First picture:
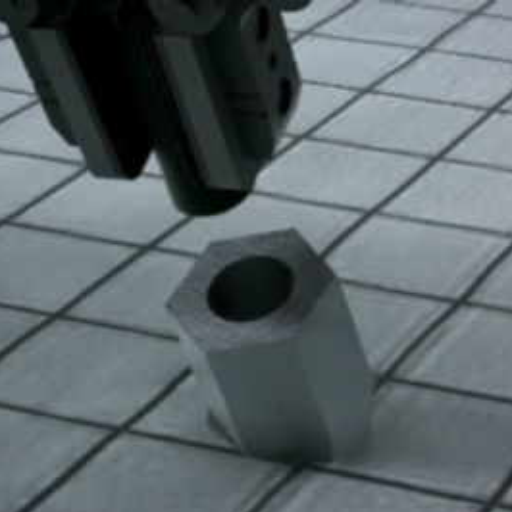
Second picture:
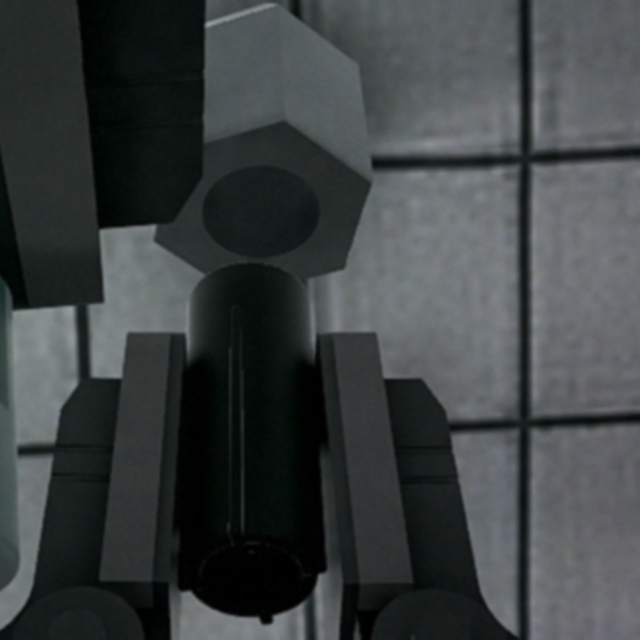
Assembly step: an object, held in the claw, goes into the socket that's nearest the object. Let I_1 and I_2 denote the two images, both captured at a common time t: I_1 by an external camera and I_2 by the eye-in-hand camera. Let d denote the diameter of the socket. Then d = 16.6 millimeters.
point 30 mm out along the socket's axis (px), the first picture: (206, 174)
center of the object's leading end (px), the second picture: (249, 309)
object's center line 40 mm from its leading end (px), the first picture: (150, 15)
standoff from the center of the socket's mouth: 23 mm
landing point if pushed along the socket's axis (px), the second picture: (248, 195)
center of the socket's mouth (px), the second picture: (260, 213)
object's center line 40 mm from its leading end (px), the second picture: (251, 566)
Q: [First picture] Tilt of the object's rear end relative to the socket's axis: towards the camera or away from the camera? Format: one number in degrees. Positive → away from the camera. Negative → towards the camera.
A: 1
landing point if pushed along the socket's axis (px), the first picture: (247, 275)
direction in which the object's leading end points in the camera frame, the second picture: [0.04, -0.60, 0.80]
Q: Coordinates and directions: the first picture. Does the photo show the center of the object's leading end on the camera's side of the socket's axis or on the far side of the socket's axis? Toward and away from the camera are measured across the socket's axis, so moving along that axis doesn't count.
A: far side
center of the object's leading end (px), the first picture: (213, 186)
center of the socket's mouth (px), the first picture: (250, 288)
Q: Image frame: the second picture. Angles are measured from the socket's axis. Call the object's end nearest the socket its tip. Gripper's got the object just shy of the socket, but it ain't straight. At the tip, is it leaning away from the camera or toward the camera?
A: Away
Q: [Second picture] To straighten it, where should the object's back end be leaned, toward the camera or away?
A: It should be leaned away from the camera.
